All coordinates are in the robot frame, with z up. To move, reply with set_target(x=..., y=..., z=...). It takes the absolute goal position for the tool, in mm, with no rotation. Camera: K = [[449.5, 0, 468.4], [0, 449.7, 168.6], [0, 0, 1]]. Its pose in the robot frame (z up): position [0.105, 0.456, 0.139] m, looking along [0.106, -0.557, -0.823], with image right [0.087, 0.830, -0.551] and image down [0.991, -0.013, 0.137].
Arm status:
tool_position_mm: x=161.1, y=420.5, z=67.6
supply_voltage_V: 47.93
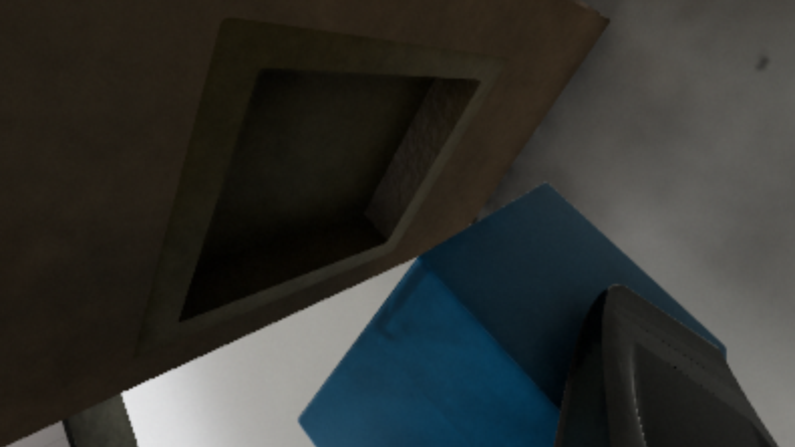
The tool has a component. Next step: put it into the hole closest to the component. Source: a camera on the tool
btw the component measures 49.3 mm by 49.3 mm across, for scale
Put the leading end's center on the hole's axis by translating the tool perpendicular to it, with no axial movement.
set_target(x=154.2, y=426.5, z=76.7)
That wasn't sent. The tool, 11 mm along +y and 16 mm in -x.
set_target(x=145.1, y=431.5, z=67.6)
